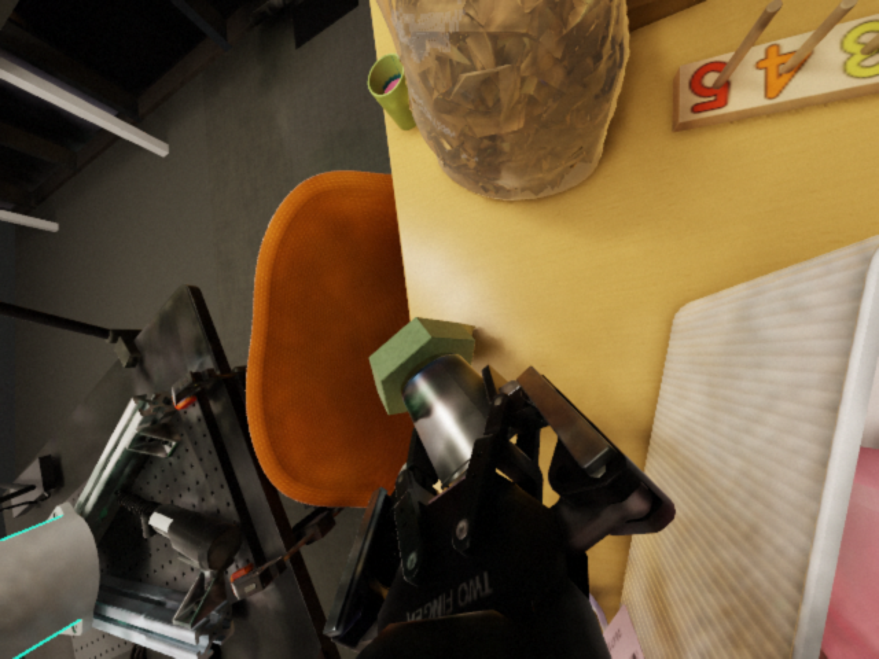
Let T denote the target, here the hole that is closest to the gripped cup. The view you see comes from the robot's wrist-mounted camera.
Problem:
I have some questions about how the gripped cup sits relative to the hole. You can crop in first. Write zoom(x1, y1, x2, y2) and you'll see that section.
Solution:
zoom(340, 250, 560, 470)
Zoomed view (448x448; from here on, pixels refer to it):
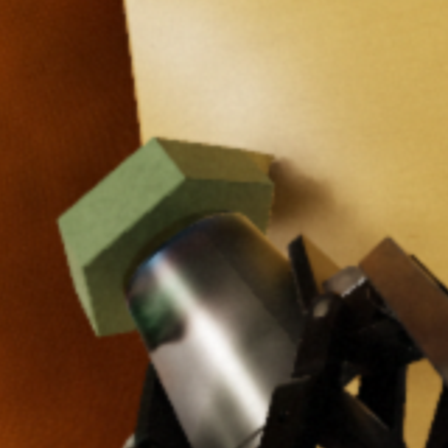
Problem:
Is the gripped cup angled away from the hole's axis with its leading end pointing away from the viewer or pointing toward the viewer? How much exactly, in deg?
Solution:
Toward, 10°
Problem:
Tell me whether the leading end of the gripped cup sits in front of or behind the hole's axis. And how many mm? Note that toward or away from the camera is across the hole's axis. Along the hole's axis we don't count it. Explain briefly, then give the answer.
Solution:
Leading end at [186, 259], hole at [186, 261]
Gap along the axis ≈ 10.7 mm
Pushed straight in, it lands at [173, 239]
Its miss has a component of 25.9 px toward the viewer
Scale that way ≈ 1.39 px/mm
Offset = 25.9 / 1.39 = 18.6 mm
Answer: In front, 18.6 mm
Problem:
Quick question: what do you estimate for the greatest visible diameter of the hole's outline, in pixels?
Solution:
140 px
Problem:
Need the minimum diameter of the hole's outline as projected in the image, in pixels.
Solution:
73 px
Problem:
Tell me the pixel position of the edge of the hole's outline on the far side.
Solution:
[205, 289]
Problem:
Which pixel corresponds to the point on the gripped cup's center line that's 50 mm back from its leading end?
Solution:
[271, 379]
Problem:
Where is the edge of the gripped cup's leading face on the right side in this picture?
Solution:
[244, 217]
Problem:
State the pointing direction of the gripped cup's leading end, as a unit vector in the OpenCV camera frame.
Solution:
[-0.55, -0.68, 0.48]
